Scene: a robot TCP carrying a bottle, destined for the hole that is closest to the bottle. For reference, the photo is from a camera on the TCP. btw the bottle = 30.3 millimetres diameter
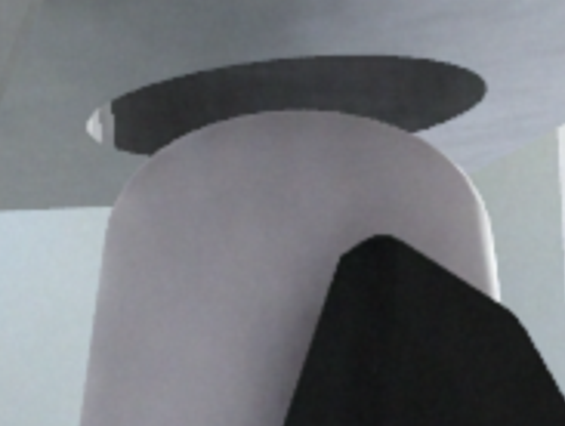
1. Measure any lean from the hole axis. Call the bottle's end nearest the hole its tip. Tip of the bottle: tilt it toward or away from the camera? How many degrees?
Toward, 31.4°
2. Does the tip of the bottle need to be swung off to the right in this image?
No.
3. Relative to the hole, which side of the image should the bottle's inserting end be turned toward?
Left
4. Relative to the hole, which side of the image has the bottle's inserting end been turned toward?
Right
